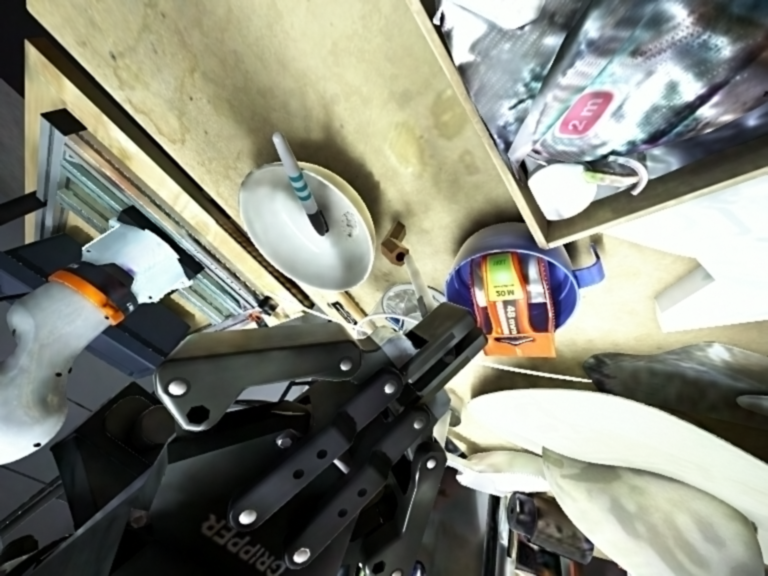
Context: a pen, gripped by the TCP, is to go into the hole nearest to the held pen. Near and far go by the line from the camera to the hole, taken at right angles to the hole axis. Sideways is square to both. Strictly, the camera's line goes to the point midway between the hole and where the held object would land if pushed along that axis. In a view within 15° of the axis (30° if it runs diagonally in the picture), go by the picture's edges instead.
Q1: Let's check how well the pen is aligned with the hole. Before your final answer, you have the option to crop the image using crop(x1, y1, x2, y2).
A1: crop(360, 220, 460, 320)
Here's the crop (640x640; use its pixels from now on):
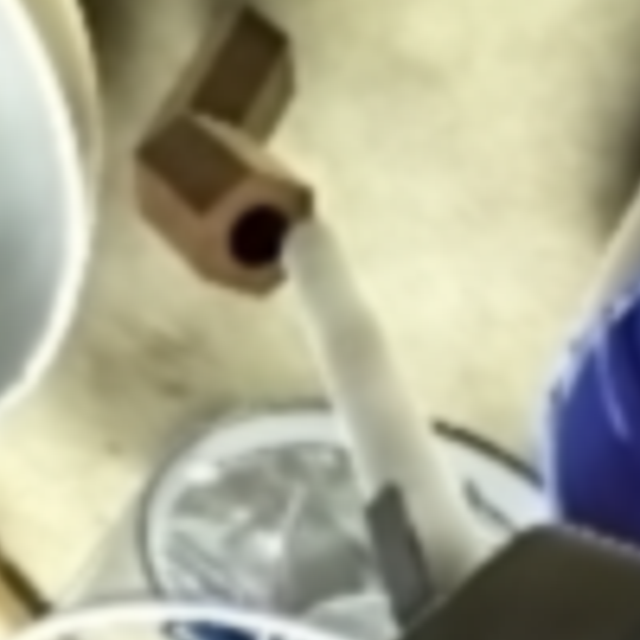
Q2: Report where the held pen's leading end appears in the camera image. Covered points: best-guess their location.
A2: (312, 249)
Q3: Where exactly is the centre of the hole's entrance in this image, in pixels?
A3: (259, 236)
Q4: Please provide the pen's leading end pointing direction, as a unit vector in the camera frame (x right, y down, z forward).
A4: [-0.03, -0.37, 0.93]
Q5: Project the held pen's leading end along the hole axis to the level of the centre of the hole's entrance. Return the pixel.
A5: (285, 226)
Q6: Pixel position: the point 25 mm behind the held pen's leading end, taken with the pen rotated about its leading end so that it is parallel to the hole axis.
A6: (397, 324)
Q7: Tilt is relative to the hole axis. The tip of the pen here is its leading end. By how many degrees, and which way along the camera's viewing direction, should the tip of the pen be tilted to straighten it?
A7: 18° toward the camera
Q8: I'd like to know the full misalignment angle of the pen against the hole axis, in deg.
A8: 20
